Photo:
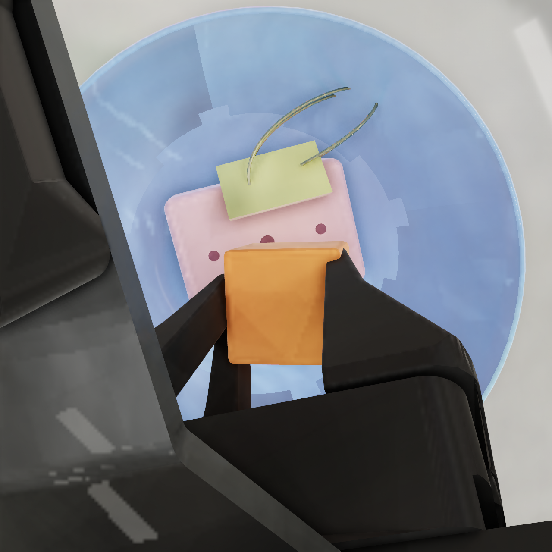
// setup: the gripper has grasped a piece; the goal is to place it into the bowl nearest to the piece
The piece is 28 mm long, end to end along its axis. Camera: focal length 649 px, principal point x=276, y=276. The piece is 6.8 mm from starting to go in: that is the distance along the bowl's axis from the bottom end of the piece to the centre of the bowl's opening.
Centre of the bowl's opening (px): x=276, y=279
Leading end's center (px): x=299, y=291
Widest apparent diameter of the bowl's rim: 509 px
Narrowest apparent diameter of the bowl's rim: 499 px
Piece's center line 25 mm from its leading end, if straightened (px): x=314, y=309
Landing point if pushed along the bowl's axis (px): x=296, y=288
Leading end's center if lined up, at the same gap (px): x=278, y=282

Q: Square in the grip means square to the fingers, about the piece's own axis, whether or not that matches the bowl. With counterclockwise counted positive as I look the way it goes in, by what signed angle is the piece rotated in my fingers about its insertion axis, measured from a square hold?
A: -12°

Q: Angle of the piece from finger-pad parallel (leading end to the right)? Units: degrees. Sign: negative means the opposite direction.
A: 0

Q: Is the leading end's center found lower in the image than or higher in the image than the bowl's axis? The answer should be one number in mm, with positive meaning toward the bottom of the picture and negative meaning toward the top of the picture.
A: 2.6

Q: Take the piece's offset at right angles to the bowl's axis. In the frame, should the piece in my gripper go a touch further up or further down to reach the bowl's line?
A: up

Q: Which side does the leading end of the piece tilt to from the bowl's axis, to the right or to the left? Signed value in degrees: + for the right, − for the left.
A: 17

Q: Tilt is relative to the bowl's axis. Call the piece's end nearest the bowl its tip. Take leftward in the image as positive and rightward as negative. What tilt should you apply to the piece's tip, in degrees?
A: 17°

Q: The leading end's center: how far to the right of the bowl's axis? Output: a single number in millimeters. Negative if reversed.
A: 5.8

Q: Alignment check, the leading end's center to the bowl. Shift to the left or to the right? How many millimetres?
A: Left, 5.8 mm
